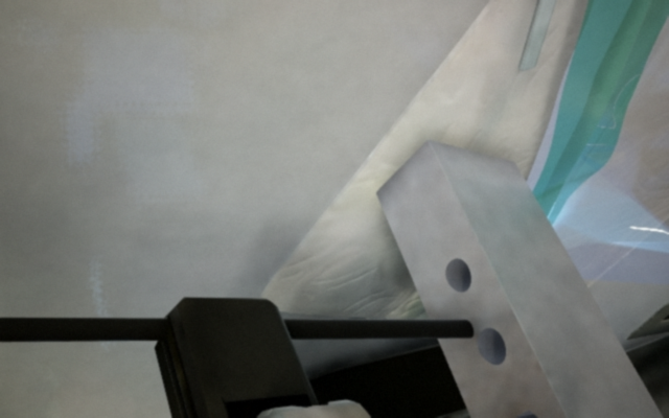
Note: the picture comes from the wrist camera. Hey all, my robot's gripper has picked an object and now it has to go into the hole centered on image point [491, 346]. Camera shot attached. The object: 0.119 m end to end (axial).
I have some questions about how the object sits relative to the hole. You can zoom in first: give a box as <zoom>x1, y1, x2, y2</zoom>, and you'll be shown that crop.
<zoom>370, 238, 550, 418</zoom>
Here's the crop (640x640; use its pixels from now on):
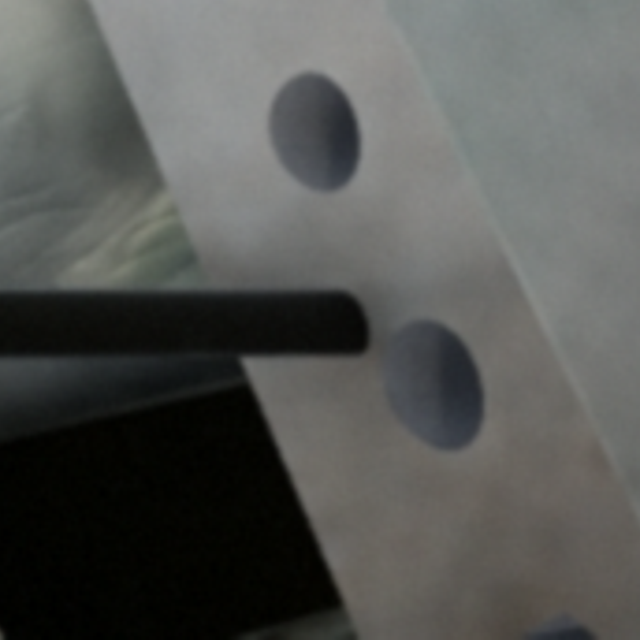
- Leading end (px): (346, 323)
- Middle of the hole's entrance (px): (432, 386)
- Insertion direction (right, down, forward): [0.77, 0.11, 0.62]
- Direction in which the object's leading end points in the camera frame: [0.77, 0.12, 0.63]
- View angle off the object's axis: 39°

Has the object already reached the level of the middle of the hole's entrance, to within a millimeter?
Yes
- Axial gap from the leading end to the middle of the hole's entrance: 0.3 mm
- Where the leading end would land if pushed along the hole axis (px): (349, 323)
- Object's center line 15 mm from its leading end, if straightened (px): (203, 324)

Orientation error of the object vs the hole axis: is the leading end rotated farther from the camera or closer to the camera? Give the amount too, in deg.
1° farther

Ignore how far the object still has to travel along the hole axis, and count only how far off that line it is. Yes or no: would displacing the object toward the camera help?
Yes

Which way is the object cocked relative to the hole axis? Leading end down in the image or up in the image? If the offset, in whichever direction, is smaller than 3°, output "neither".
neither
